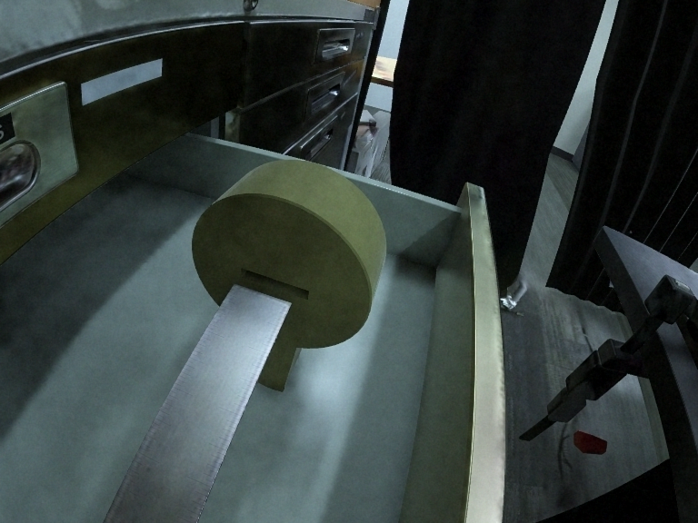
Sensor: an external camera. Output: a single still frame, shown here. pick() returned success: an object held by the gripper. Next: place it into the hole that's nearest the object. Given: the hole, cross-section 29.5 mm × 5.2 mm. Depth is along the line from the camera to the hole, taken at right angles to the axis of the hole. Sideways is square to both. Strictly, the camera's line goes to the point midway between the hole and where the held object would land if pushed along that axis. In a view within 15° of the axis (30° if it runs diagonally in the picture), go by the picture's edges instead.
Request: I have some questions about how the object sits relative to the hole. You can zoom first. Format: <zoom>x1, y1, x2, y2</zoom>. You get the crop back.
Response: <zoom>70, 173, 420, 523</zoom>
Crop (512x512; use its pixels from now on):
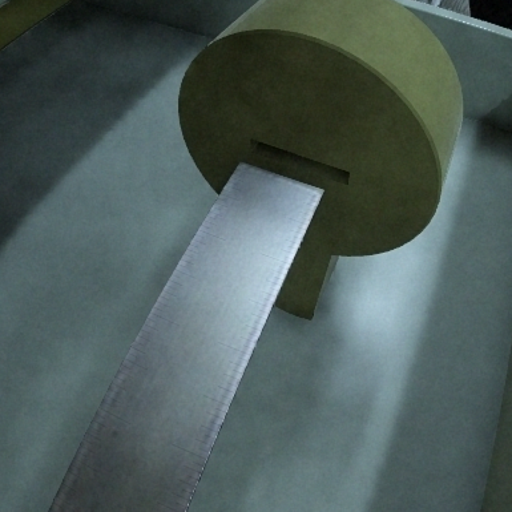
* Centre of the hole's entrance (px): (298, 161)
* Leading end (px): (281, 176)
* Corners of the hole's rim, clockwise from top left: (250, 138), (349, 172), (347, 185), (250, 151)
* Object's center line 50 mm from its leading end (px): (200, 331)
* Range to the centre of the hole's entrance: 14.3 cm
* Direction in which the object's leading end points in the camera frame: [0.22, -0.63, 0.74]
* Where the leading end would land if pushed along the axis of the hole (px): (286, 168)
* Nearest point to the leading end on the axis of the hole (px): (293, 169)
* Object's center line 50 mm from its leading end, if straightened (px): (192, 324)
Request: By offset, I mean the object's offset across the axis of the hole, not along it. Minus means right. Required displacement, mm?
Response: -1.7 mm
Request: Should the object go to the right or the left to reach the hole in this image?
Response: The right
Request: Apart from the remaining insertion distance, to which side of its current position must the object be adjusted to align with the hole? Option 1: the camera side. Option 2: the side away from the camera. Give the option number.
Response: 1
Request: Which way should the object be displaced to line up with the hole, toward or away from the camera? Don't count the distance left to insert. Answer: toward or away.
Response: toward
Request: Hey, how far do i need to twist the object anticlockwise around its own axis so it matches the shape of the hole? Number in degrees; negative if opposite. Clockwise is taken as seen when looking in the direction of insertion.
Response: 2
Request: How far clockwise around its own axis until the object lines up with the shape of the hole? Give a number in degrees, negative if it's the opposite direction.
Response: -2
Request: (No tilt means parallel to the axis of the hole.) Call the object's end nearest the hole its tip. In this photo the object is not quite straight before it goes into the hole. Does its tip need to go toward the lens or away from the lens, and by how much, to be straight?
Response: Away from the lens, 2°
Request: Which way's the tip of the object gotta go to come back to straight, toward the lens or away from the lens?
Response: Away
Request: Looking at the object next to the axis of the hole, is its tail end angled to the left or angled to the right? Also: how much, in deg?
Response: Right, 3 degrees
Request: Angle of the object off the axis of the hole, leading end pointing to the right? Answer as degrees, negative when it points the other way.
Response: -3
